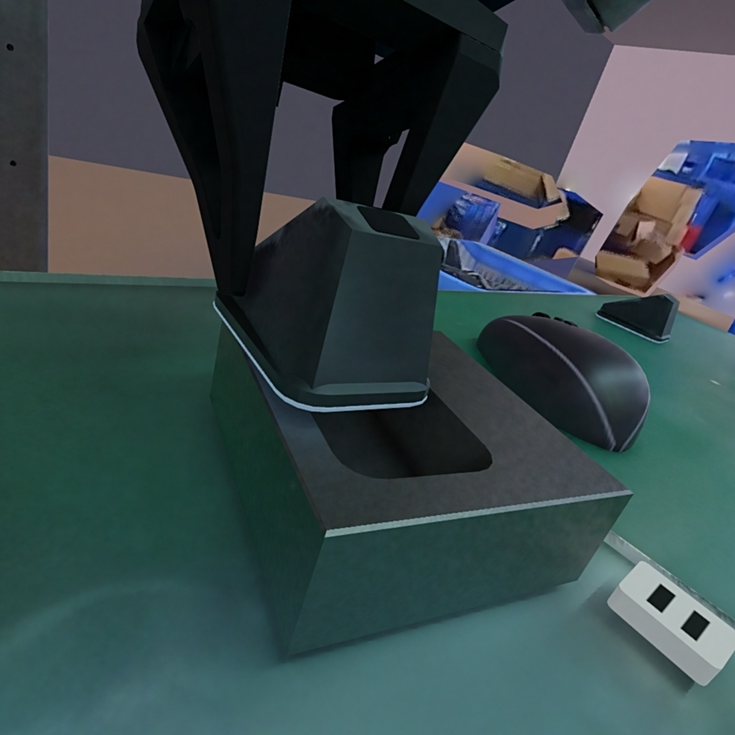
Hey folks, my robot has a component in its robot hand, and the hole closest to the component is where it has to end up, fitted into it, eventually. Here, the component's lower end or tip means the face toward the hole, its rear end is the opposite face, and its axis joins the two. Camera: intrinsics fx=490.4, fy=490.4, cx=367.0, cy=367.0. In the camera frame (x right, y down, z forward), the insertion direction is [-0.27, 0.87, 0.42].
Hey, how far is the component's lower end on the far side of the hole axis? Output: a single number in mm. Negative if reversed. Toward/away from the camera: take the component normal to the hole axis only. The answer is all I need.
+9
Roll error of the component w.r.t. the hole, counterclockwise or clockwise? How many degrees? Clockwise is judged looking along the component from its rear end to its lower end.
counterclockwise, 6°
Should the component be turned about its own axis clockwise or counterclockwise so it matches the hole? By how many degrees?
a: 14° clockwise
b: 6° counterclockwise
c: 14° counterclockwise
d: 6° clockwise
d
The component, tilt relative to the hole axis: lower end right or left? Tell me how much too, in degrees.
right, 1°
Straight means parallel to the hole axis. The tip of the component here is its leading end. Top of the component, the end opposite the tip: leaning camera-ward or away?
Away
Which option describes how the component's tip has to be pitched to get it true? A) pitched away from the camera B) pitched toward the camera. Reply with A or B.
A
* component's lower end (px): (311, 349)
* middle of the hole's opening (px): (372, 392)
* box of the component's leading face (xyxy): [205, 300, 438, 417]
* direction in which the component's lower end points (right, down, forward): [-0.26, 0.88, 0.39]
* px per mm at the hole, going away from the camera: 1.6
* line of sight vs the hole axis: 63°
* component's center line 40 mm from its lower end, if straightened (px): (345, 215)
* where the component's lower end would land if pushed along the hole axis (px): (308, 360)
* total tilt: 2°
